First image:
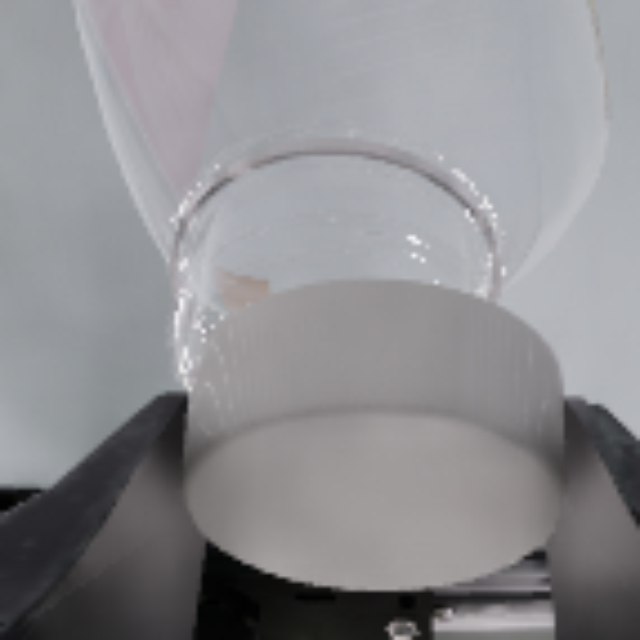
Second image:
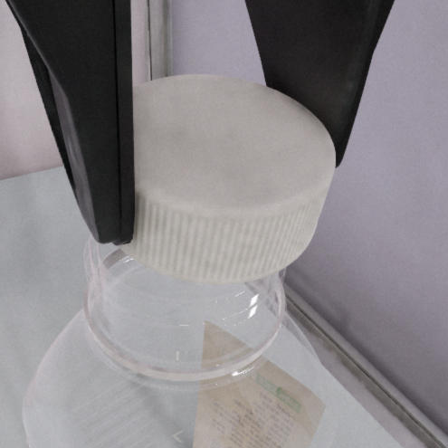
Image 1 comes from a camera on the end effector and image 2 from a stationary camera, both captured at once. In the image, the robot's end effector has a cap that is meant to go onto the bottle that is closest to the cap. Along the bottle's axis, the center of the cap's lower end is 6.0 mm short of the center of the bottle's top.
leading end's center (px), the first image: x=376, y=393
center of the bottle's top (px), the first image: x=329, y=368
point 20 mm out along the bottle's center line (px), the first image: x=321, y=496
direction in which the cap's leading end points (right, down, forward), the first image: [0.03, -0.79, 0.61]
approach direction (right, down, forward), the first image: [0.03, -0.67, 0.74]
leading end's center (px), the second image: x=208, y=196
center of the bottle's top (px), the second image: x=186, y=234
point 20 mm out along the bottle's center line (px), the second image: x=187, y=140
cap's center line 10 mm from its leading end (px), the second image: x=214, y=154
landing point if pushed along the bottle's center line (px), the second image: x=207, y=221
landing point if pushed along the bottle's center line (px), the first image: x=377, y=356
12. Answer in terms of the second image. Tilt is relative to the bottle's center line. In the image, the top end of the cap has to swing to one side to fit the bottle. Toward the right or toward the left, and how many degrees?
Toward the left, 5°
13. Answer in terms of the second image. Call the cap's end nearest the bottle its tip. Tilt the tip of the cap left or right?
Right
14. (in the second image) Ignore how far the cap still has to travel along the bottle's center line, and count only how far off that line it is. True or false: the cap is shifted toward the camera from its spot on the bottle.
False
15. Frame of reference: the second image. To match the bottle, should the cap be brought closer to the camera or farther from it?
Closer
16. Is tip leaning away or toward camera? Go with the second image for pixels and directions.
away
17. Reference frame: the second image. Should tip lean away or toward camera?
toward
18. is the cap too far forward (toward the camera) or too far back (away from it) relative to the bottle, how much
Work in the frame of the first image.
too far forward, 2.3 mm
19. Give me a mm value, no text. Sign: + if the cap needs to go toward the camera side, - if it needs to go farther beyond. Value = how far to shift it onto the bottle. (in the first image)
-2.3
